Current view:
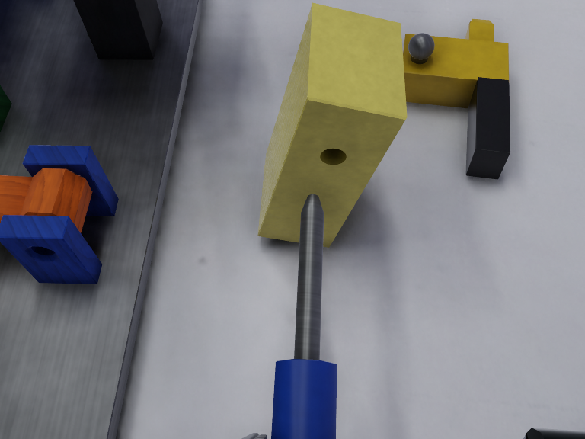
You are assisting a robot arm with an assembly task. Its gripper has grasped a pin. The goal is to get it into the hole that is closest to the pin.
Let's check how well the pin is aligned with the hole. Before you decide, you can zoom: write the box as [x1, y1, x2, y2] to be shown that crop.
[200, 120, 400, 320]
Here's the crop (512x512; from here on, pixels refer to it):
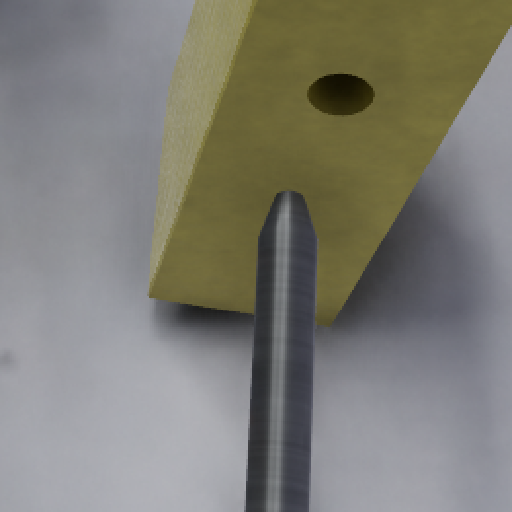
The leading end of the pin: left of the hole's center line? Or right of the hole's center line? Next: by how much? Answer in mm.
Left, 5.0 mm
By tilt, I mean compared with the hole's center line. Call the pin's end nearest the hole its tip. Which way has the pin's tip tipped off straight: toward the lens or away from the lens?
Toward the lens, by 9°.
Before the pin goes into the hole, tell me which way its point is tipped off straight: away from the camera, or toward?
Toward
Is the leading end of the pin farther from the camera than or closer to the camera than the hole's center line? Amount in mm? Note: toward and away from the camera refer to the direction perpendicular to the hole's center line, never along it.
Closer, 0.6 mm
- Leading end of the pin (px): (289, 194)
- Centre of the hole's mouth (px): (340, 95)
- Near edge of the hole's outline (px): (341, 73)
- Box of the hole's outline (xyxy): [306, 73, 374, 115]
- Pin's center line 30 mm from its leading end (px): (278, 482)
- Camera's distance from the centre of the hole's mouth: 15.8 cm
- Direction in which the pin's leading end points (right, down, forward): [0.05, -0.92, 0.39]
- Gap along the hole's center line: 13.6 mm
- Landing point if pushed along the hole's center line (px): (294, 90)
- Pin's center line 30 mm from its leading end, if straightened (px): (277, 465)
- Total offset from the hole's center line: 5.0 mm
